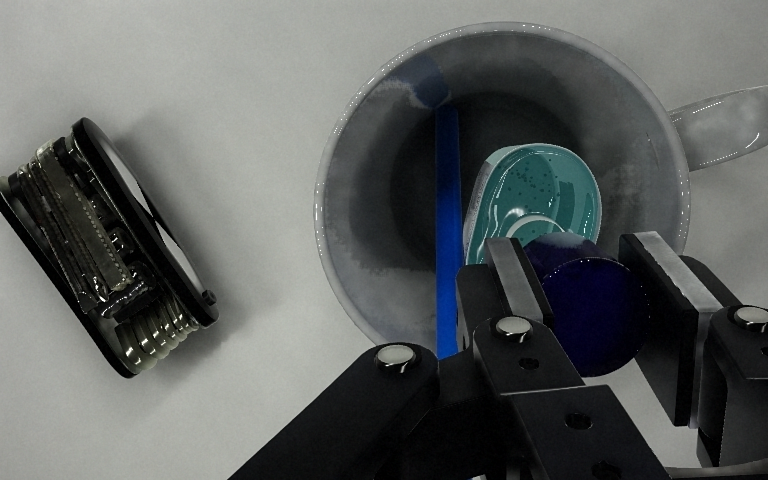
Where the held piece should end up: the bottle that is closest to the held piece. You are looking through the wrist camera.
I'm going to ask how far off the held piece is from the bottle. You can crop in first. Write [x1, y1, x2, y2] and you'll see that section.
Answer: [440, 170, 670, 400]
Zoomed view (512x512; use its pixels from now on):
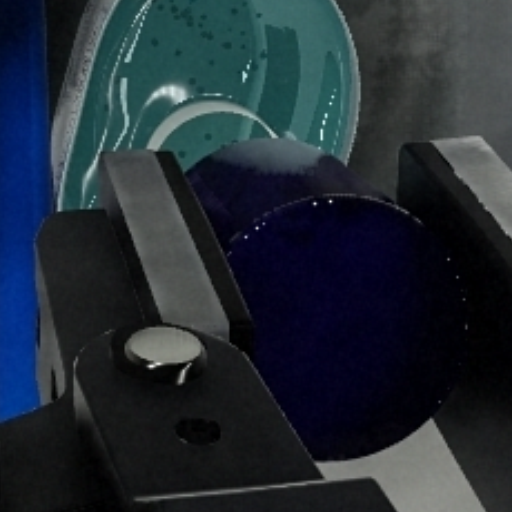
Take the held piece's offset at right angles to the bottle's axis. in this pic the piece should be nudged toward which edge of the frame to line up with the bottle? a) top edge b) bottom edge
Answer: a
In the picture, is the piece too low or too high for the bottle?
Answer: It's too low in the picture.
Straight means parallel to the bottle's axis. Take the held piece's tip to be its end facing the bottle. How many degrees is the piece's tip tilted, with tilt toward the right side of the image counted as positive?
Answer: -6°
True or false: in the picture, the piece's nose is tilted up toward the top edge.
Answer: True
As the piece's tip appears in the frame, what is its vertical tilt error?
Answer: Tip tilted up
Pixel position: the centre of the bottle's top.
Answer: (208, 170)
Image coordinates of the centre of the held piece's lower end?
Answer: (264, 250)
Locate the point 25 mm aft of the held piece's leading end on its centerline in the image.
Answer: (329, 328)
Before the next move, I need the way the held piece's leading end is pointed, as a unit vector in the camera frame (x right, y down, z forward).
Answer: [0.00, -0.21, 0.98]
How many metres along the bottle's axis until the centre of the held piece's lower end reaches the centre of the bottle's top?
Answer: Can't tell exactly from nearly end-on: roughly 0.0180 to 0.0400 m. A side view would settle it.
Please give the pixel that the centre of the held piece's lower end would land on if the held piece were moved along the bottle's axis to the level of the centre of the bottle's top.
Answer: (236, 211)
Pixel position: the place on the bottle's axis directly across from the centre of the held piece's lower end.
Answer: (232, 203)
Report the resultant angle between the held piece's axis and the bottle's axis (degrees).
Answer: 8 degrees
